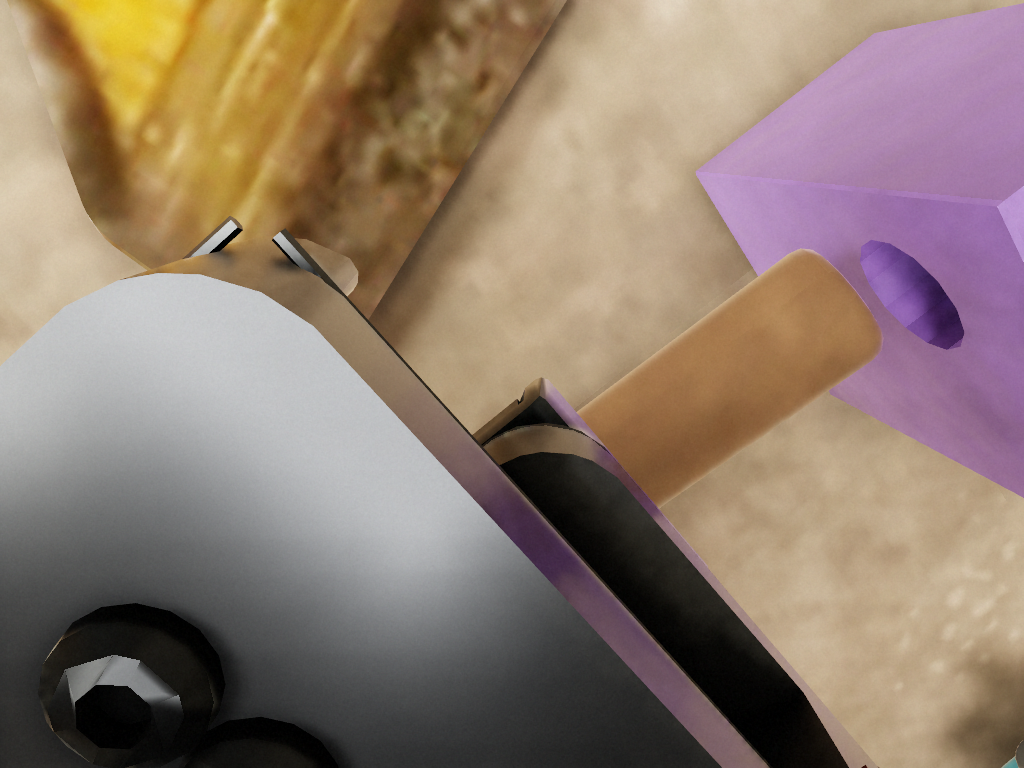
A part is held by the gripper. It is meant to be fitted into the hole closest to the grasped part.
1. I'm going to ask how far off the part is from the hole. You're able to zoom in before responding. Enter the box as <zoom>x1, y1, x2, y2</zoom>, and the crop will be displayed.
<zoom>444, 10, 1024, 590</zoom>
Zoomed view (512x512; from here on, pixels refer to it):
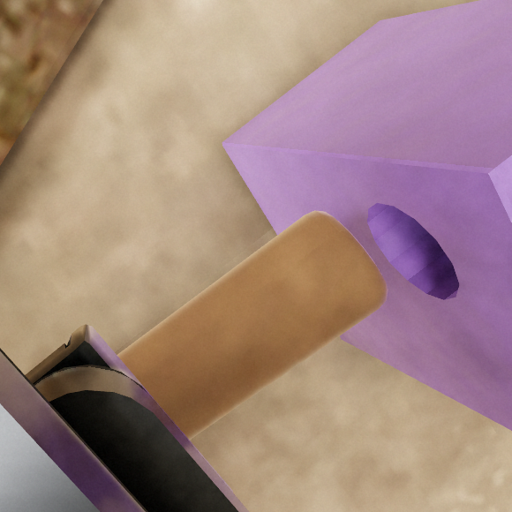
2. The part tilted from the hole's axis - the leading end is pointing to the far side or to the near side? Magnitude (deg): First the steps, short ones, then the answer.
If it were straight, the part would be seen about 70° from end-on
It's seen about 81° from end-on
Its back end leans 81 - 70 = 11° to the far side, so its leading end points to the near side
So: 11° to the near side
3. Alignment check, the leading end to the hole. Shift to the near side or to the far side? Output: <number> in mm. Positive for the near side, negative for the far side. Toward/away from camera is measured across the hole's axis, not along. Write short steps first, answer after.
Leading end at [357, 249], hole at [410, 251]
Gap along the axis ≈ 8.6 mm
Pushed straight in, it lands at [401, 216]
Its miss has a component of 16.8 px to the near side
Scale that way ≈ 2.62 px/mm
Offset = 16.8 / 2.62 = 6.4 mm
So: -6.4
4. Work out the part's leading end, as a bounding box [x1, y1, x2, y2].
[322, 204, 394, 294]
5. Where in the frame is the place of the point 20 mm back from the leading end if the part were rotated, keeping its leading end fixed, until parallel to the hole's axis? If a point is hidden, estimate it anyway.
[256, 326]
